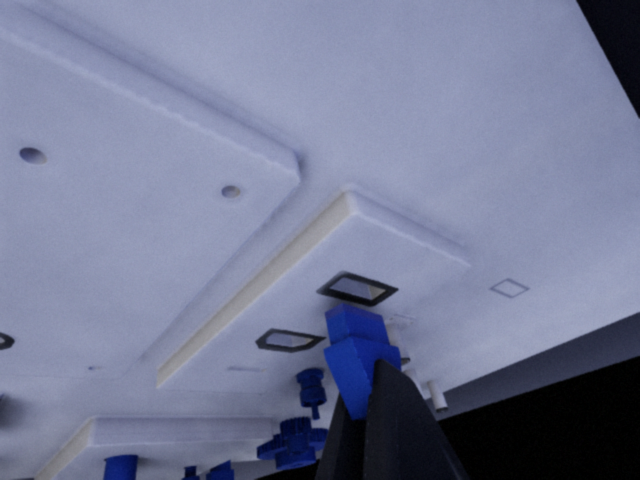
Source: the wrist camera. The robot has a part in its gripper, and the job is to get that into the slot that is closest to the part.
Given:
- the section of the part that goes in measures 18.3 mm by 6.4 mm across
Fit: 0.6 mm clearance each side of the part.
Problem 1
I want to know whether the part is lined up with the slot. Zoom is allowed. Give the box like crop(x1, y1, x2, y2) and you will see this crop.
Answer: crop(240, 240, 440, 440)
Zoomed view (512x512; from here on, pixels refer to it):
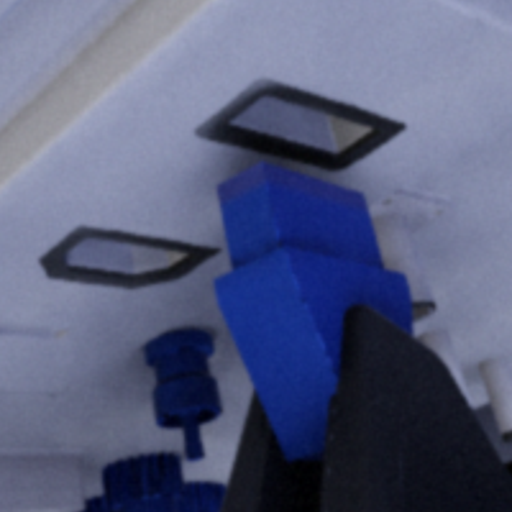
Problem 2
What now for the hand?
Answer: Tilt the part's rear end 3° closer to the camera, pivoting on its leading end. Turn it 7° counterclockwise, as seen from its rear end. Shift the part 2.9 mm right and 1.8 mm farther from the camera. Then guide it straight in.
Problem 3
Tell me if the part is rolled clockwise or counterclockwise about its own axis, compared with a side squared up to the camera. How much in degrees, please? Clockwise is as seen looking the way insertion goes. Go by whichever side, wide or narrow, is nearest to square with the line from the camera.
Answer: counterclockwise, 34°
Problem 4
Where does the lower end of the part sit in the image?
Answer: (293, 189)
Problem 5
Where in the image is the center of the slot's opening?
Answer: (304, 129)
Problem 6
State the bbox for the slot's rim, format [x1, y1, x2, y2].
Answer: [220, 94, 383, 160]
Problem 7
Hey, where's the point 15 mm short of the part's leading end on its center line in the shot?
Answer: (326, 329)
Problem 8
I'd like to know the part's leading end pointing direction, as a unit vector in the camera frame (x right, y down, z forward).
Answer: [-0.17, -0.81, 0.56]
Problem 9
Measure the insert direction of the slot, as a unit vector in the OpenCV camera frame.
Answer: [-0.17, -0.78, 0.60]
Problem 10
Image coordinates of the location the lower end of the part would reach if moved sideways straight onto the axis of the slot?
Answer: (321, 190)
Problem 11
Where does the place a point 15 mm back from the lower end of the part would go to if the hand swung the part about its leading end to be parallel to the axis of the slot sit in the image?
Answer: (327, 326)
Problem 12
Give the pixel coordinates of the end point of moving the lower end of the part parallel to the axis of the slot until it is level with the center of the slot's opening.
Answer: (277, 128)
